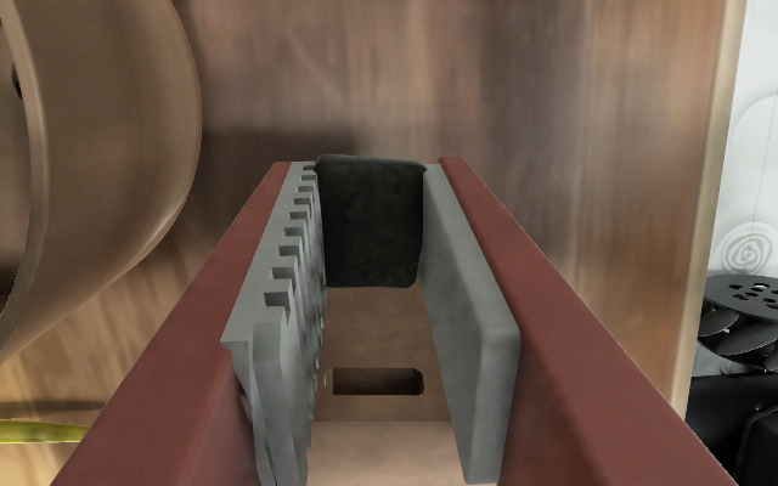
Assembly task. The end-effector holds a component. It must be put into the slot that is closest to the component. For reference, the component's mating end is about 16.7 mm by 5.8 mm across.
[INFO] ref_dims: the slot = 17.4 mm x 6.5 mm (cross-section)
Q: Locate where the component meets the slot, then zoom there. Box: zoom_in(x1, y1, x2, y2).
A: zoom_in(140, 100, 490, 450)
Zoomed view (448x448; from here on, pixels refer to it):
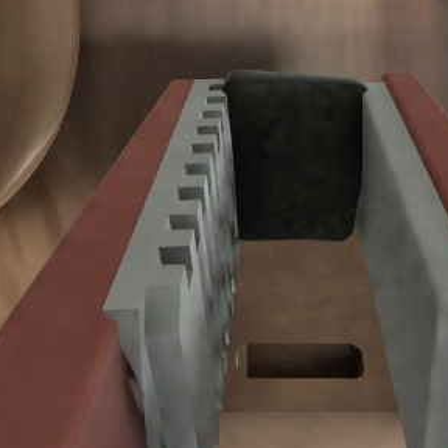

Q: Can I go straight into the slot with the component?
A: No. Shift the component 2 mm right and 4 mm to the near side. Then push it straight in.

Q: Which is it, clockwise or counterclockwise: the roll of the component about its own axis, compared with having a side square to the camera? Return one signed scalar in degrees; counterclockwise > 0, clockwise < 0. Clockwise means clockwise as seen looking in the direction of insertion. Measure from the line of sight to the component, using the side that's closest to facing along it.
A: 2

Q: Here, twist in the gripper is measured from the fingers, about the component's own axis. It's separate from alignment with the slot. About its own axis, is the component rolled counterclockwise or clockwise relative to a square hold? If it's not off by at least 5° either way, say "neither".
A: neither

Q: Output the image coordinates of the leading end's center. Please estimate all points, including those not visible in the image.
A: x=291, y=237

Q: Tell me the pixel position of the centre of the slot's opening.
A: x=299, y=360

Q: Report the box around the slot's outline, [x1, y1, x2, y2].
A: [234, 343, 365, 378]

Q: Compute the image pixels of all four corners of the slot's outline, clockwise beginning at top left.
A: x=237, y=343, x=360, y=343, x=365, y=378, x=234, y=378

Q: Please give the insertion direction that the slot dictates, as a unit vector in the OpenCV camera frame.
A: [-0.05, 0.88, 0.48]

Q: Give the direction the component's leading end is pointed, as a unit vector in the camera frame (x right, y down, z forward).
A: [-0.07, 0.89, 0.46]

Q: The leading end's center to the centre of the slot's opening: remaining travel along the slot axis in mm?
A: 17 mm

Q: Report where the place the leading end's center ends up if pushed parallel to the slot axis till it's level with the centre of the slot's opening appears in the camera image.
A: x=287, y=338
